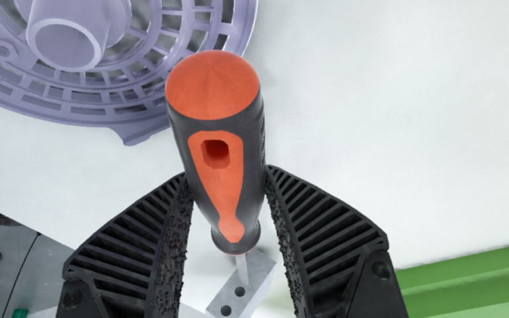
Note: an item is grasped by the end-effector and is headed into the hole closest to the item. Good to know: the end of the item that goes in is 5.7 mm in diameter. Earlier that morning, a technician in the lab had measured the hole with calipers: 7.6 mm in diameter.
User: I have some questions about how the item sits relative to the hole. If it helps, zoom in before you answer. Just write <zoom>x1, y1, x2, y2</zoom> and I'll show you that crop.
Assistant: <zoom>200, 218, 300, 318</zoom>
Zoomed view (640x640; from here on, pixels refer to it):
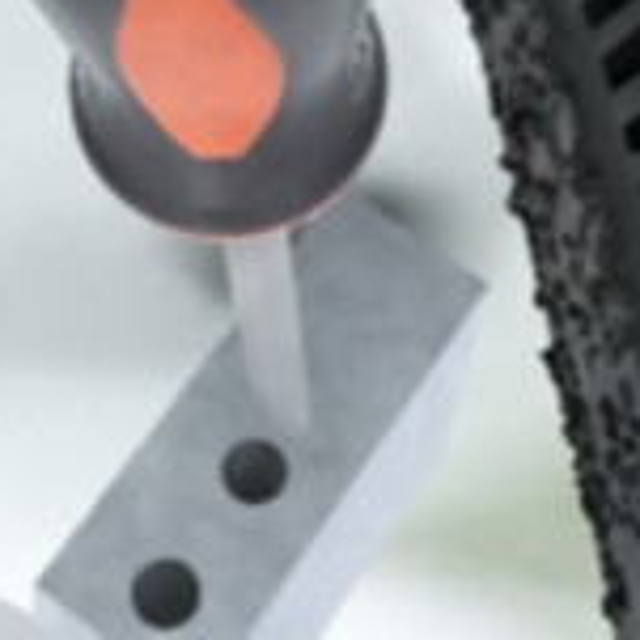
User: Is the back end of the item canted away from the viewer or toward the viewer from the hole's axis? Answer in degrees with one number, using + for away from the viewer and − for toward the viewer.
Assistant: -8
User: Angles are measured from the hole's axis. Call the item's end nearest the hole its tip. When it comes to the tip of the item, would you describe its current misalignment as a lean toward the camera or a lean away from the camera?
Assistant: Away
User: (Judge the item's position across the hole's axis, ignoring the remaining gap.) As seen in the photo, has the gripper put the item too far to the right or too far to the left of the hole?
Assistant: It has put it too far to the right.
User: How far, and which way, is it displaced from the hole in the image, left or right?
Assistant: 3 mm right
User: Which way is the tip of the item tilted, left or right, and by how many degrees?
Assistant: Right, 5 degrees
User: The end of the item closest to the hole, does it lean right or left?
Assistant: It leans right.
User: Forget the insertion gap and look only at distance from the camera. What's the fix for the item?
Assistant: Move it toward the camera.
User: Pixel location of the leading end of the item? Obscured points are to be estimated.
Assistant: (286, 435)
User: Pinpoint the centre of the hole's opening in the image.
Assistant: (254, 471)
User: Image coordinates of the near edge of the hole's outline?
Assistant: (249, 505)
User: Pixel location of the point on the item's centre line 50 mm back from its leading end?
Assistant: (264, 288)
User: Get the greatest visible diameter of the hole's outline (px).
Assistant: 68 px
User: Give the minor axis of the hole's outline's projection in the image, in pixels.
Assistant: 66 px
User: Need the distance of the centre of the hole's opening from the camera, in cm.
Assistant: 27.0 cm
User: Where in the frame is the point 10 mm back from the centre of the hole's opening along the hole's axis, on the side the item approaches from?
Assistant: (259, 435)
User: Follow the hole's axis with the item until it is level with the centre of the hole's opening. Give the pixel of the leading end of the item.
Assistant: (282, 464)
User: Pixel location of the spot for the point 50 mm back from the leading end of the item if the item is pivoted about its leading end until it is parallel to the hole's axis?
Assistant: (319, 220)
